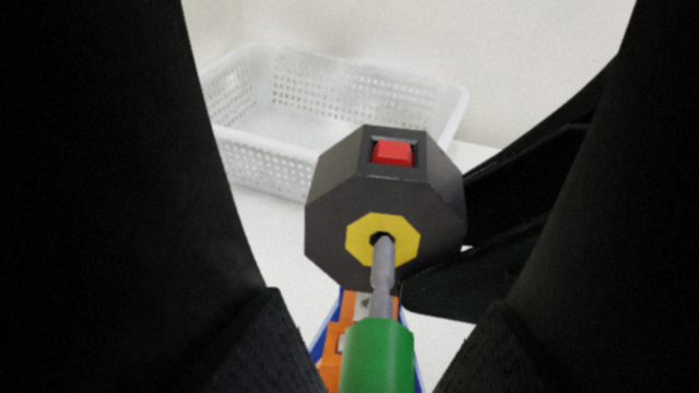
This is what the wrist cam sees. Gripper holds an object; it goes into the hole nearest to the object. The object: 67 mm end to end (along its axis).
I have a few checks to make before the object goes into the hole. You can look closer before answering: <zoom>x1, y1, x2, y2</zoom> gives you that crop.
<zoom>270, 120, 490, 340</zoom>
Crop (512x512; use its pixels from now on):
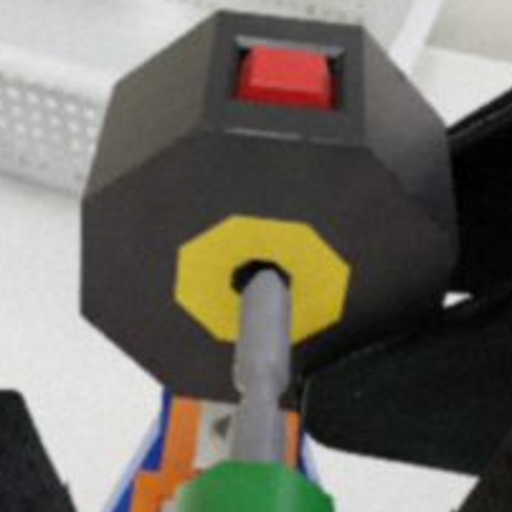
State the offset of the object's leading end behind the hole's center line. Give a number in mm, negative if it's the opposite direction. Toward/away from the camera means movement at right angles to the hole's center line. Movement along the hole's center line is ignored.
-10.9
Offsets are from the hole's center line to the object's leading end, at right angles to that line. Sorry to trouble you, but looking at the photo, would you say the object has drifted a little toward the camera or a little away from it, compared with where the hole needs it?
toward
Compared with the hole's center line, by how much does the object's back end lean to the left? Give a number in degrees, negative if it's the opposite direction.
0
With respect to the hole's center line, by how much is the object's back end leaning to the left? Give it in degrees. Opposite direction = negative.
0
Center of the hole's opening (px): (260, 283)
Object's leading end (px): (267, 277)
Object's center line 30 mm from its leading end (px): (255, 482)
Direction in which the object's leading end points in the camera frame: [0.09, -0.61, 0.79]
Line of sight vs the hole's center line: 43 degrees
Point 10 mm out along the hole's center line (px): (256, 338)
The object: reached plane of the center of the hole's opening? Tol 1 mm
No
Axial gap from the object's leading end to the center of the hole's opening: 10.7 mm
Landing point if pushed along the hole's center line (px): (271, 219)
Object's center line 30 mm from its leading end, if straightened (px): (253, 484)
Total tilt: 1 degree
